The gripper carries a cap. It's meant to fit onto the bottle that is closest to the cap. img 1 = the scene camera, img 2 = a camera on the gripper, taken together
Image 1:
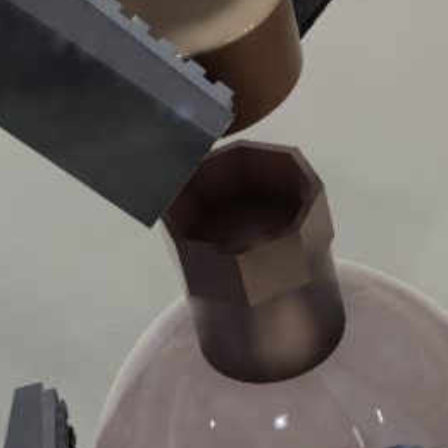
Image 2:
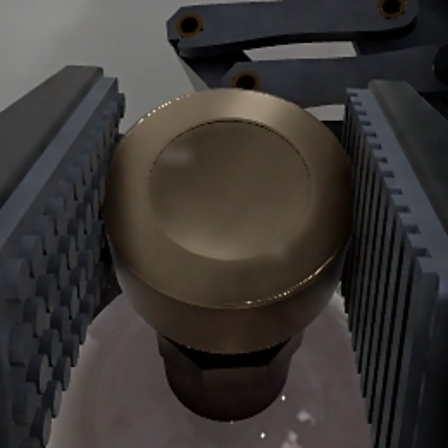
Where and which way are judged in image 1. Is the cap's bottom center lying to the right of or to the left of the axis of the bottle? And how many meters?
0.0016 m left
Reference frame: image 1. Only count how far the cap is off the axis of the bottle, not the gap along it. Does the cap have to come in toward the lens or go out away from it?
in
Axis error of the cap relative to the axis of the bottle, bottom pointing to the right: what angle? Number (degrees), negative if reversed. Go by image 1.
0
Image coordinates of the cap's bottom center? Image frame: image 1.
(195, 78)
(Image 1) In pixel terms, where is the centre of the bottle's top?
(237, 195)
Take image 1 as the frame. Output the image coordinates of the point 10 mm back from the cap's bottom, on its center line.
(179, 17)
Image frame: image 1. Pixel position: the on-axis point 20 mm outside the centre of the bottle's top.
(208, 83)
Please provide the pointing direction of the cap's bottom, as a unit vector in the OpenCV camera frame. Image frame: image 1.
[0.21, 0.80, 0.56]
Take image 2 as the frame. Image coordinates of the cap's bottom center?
(229, 247)
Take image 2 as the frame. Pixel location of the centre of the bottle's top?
(230, 297)
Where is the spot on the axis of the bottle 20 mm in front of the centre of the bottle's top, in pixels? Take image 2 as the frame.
(232, 232)
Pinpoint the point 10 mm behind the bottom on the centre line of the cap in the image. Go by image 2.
(229, 207)
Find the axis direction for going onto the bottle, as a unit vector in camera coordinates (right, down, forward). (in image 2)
[-0.05, 0.49, 0.87]
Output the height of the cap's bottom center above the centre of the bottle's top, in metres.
0.0201
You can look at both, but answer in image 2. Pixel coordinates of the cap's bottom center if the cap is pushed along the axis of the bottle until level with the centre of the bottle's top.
(227, 311)
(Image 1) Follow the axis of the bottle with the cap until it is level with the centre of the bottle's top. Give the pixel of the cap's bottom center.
(224, 190)
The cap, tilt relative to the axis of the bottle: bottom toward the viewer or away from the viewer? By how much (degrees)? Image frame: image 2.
0 deg
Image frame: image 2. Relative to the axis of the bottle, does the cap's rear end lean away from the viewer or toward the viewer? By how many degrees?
0 deg
